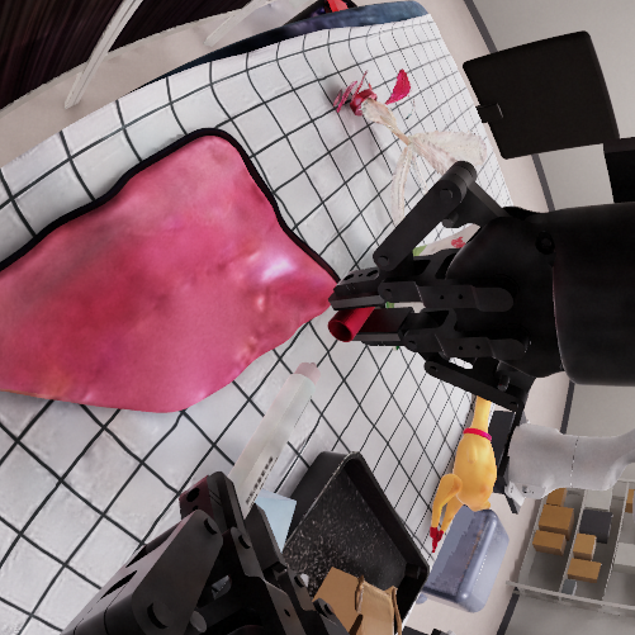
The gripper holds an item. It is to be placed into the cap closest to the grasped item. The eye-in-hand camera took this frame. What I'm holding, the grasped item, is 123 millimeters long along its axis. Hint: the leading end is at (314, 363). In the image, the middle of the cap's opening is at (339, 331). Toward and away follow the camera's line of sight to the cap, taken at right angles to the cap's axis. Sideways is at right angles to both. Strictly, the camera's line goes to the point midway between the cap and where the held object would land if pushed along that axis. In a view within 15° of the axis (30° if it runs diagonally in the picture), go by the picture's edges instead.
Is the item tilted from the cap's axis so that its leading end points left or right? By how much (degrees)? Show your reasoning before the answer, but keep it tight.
Leading end at (314, 363)
50 mm back along its center line: (270, 438)
If it were straight, that would be at (257, 436)
The difference has a component of 11.7 px right
At about 2.18 px/mm, that's 11.7 / 2.18 = 5.4 mm
Its tail end leans asin(5.4 / 50) = 6° that way, so its leading end points left
=> 6 degrees left
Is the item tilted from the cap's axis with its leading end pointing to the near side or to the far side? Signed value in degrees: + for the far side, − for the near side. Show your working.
If it were straight, the item would be seen about 60° from end-on
It's seen about 51° from end-on
Its tail end leans 60 - 51 = 9° to the near side, so its leading end points to the far side
=> +9
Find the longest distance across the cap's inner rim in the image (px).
25
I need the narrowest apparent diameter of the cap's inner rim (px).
15
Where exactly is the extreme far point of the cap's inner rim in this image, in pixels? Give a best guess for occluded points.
(335, 337)
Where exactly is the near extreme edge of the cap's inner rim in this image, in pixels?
(344, 325)
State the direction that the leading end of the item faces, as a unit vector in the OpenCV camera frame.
[0.36, -0.67, 0.65]
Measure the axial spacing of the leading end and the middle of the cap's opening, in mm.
24.1
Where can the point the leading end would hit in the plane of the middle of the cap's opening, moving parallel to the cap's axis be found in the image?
(337, 333)
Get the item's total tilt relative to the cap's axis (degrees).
11
